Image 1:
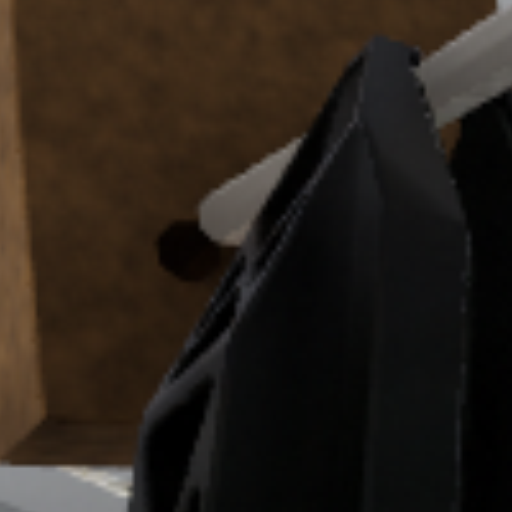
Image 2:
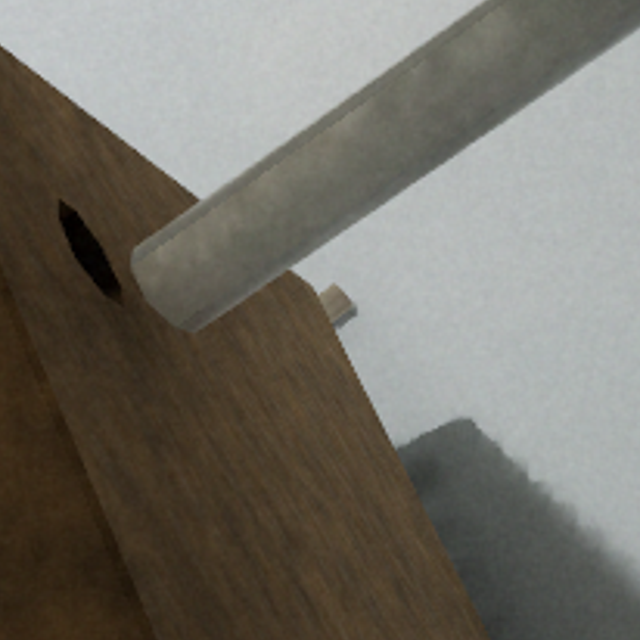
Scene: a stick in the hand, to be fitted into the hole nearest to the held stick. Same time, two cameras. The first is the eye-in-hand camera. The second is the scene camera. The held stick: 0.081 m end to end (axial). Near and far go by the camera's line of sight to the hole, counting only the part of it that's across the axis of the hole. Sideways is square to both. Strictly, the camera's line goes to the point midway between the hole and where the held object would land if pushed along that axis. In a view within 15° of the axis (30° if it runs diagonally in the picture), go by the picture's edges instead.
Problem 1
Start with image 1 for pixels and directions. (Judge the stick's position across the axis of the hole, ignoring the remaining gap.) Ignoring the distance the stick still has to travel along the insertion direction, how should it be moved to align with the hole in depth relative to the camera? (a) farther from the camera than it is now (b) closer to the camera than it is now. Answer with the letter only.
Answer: b

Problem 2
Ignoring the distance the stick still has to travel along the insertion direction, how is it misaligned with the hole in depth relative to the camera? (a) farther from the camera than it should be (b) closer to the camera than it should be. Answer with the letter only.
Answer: a

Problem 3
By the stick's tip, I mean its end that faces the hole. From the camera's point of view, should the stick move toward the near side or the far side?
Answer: Toward the near side.

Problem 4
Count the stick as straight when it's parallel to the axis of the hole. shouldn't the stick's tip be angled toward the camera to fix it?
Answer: yes

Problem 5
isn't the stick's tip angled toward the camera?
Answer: no

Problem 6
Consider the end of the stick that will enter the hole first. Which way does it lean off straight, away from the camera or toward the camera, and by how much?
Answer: Away from the camera, 8°
